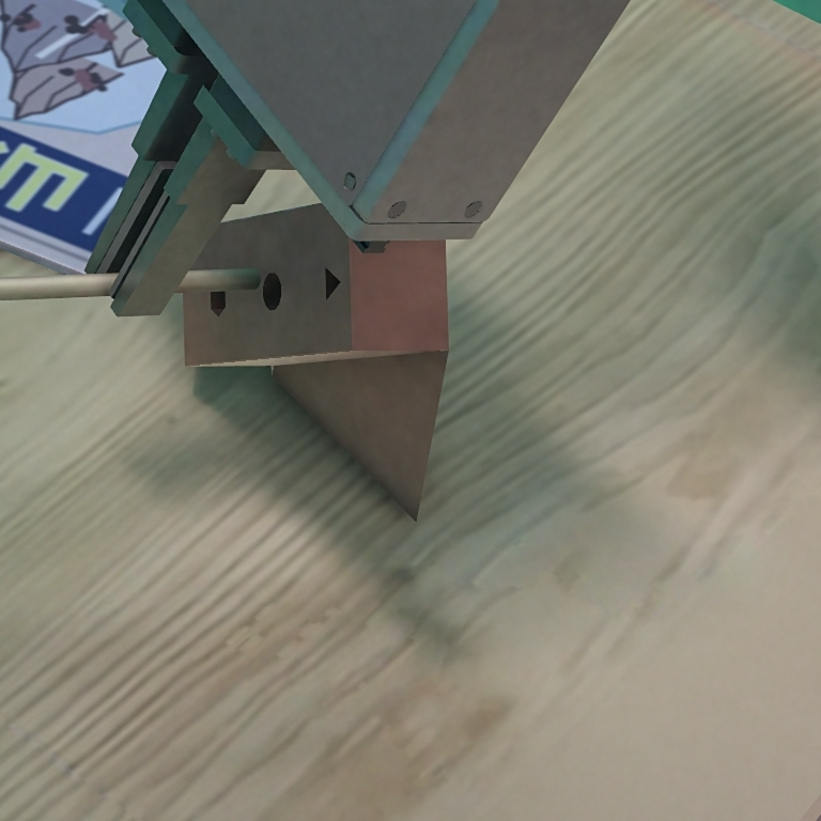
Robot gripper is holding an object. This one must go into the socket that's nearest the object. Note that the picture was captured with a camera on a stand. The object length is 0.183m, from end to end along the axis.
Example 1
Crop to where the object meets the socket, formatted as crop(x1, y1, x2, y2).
crop(150, 190, 300, 340)
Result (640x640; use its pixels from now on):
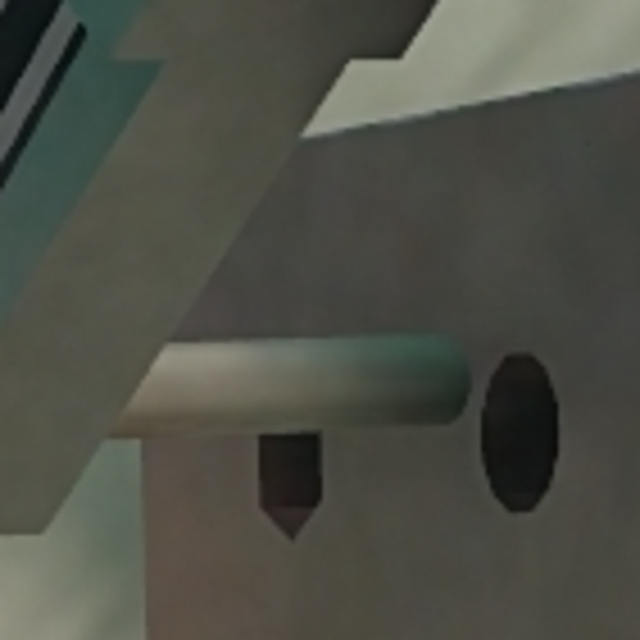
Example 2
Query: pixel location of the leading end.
(447, 379)
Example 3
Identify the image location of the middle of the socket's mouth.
(519, 432)
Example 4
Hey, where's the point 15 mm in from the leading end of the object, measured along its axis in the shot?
(282, 386)
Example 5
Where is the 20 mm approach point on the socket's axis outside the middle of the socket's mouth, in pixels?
(260, 430)
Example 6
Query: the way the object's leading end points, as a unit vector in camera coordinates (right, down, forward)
[0.70, -0.07, 0.71]
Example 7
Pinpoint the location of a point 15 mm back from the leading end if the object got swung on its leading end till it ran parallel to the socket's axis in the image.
(253, 377)
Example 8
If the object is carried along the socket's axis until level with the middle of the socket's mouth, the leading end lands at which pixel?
(495, 380)
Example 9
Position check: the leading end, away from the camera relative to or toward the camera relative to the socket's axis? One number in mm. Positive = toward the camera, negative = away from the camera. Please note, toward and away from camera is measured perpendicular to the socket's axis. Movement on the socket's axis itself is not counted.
-4
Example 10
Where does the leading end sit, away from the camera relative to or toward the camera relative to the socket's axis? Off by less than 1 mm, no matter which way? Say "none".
away
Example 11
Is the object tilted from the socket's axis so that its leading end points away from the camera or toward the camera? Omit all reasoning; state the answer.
away
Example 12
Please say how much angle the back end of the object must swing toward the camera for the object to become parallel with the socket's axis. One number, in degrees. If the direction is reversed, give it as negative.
-13.0
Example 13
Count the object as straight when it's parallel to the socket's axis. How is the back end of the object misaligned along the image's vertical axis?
Tilted down
